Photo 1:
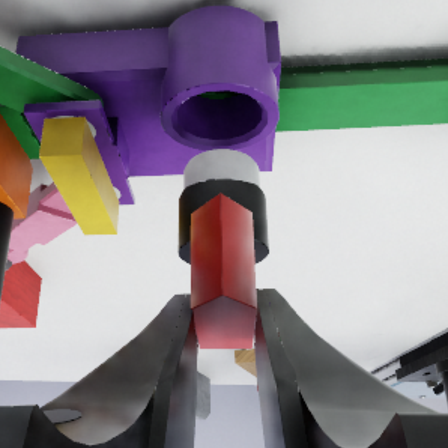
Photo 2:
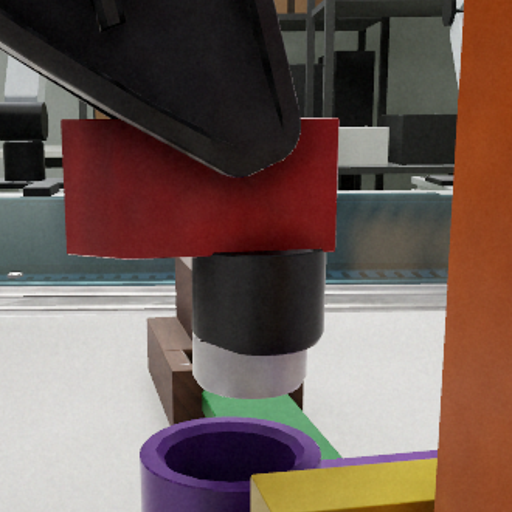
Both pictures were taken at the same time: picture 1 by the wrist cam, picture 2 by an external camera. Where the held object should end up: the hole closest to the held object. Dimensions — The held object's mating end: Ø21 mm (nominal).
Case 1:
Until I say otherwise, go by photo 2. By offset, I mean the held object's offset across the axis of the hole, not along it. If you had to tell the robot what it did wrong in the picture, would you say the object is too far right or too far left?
I'd say it's too far right.

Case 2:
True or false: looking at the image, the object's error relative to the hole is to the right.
True

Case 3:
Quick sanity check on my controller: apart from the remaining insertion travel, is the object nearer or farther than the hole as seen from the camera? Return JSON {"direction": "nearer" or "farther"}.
{"direction": "farther"}

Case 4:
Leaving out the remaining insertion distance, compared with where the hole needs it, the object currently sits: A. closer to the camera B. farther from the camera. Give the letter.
B

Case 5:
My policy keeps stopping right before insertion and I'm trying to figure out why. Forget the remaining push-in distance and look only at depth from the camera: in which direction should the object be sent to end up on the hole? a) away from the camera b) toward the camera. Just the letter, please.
b
